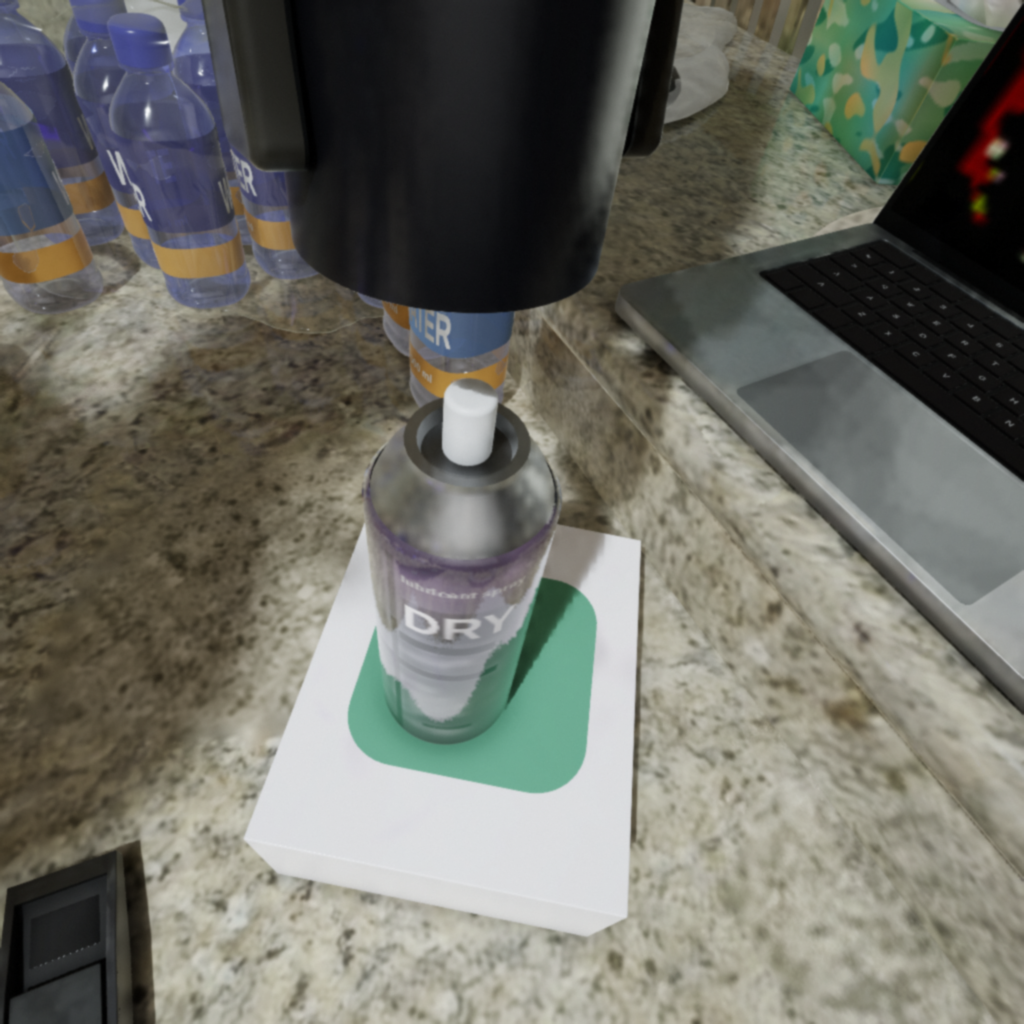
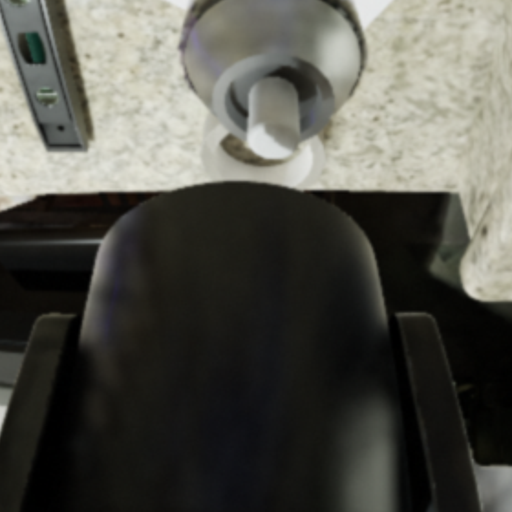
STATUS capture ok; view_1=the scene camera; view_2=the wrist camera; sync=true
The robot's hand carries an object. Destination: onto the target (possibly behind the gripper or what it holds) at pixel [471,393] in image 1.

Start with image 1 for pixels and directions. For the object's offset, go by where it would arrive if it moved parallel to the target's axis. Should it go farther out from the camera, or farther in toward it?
Farther out from the camera, 3.0 mm.
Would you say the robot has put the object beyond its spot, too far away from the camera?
No
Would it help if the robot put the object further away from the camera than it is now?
Yes
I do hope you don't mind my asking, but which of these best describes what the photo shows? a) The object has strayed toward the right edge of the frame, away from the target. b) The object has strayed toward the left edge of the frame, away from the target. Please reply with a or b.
b
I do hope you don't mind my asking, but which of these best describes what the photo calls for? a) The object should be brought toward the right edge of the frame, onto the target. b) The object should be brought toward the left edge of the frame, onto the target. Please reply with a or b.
a
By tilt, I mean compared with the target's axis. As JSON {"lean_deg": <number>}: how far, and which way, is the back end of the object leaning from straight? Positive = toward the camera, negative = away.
{"lean_deg": -7.2}
